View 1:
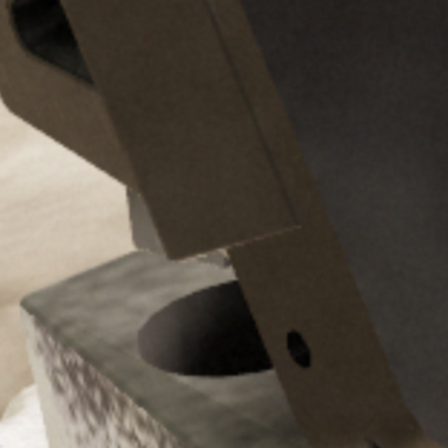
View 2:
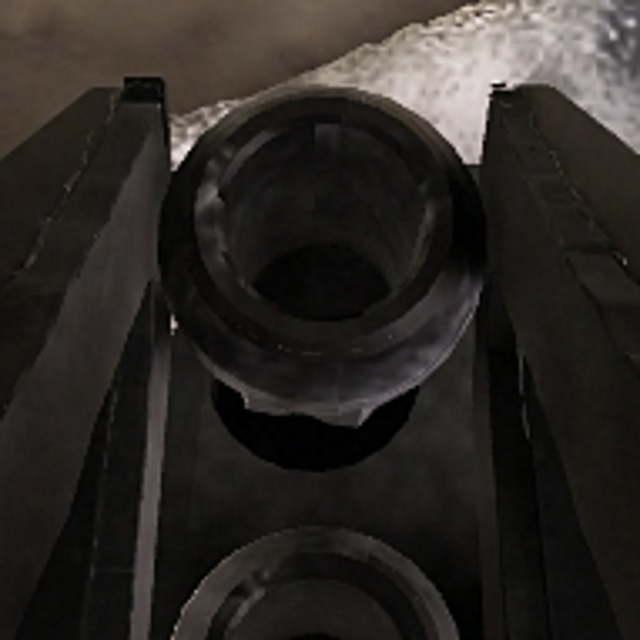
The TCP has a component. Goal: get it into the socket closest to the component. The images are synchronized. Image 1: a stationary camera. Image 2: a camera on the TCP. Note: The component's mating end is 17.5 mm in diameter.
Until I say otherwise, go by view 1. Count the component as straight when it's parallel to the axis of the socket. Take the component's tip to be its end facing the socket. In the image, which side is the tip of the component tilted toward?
Left

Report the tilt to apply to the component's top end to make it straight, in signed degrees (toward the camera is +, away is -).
-6°
